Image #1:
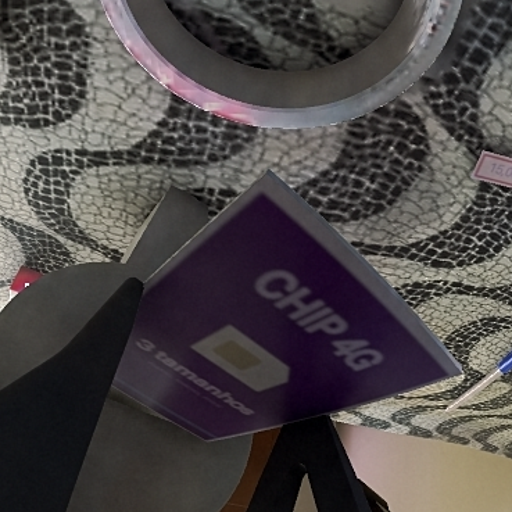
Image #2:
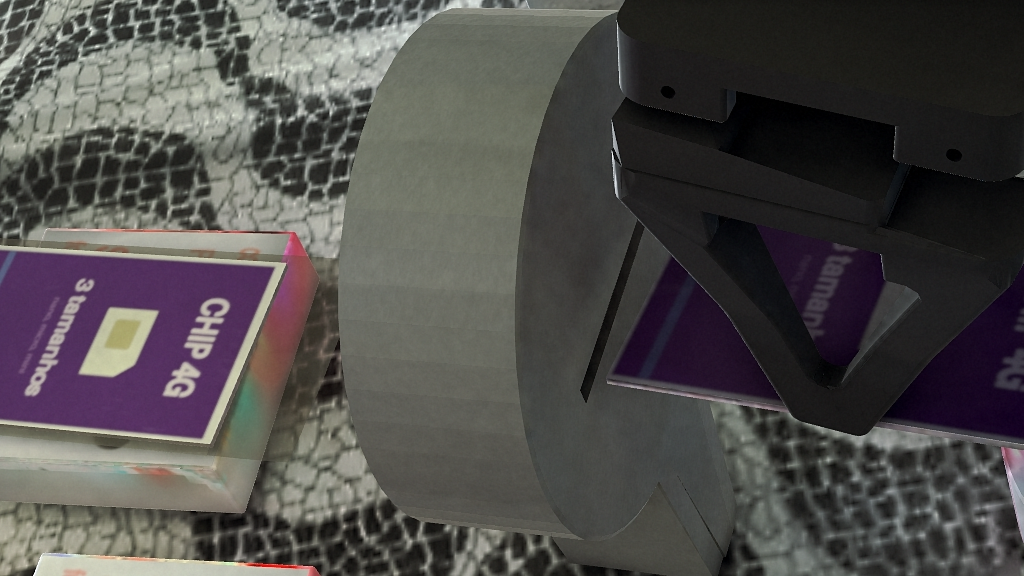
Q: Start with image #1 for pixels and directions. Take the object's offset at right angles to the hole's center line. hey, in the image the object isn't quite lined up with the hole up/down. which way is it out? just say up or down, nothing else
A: down
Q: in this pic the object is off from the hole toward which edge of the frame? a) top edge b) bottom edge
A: b
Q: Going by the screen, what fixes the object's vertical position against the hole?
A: Bring it higher
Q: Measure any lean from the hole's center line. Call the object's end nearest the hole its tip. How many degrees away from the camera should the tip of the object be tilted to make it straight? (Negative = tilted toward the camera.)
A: 4°
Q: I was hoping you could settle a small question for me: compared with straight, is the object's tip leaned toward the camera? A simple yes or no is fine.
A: Yes
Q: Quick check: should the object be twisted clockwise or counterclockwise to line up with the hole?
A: counterclockwise
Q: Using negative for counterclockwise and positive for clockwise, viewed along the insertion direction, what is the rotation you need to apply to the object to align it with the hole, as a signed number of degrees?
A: -10°
